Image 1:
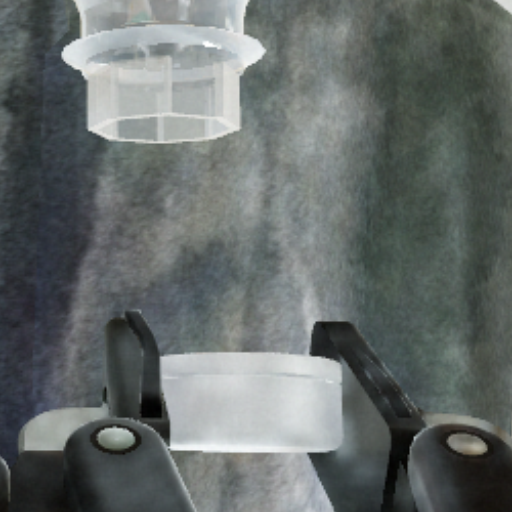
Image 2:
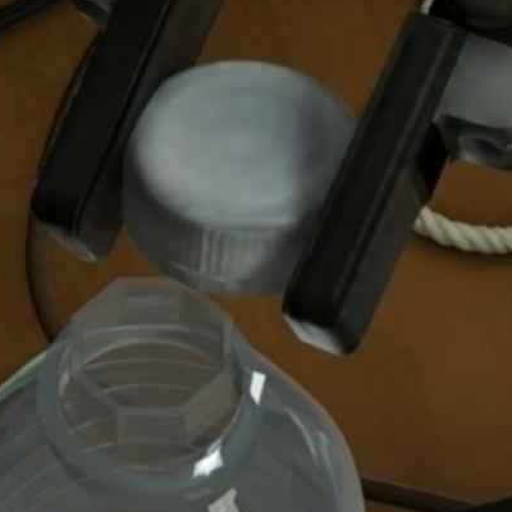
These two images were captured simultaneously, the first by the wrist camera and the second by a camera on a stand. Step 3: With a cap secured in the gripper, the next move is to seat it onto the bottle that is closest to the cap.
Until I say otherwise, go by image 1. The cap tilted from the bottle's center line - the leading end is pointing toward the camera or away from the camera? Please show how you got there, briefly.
If it were straight, the cap would be seen about 91° from end-on
It's seen about 84° from end-on
Its back end leans 91 - 84 = 7° toward the camera, so its leading end points away from the camera
=> Away
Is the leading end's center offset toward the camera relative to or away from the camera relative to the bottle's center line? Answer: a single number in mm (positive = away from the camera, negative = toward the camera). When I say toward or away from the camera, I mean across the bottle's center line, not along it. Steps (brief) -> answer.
Image 1: leading end at (241, 363), bottle at (164, 129)
Image 2: leading end at (239, 208), bottle at (152, 345)
Let g be the gap along the axis, d the offset away from image 1's camera, and s the offset to the right in image 1
s ≈ 10.7 mm
In image 1 it looks 34.6 mm out along the axis: 0.98 g + 0.2 d - 0.01 s = 34.6
In image 2 it looks 16.7 mm out along the axis: 0.54 g - 0.81 d - 0.25 s = 16.7
Solving: g = 35.5 mm, d = -0.3 mm
=> -0.3
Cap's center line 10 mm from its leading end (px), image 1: (242, 433)
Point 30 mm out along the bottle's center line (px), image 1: (167, 326)
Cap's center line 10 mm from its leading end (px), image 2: (244, 151)
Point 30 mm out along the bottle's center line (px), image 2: (153, 215)
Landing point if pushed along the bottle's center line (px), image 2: (230, 364)
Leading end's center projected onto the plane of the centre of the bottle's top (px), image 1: (235, 127)
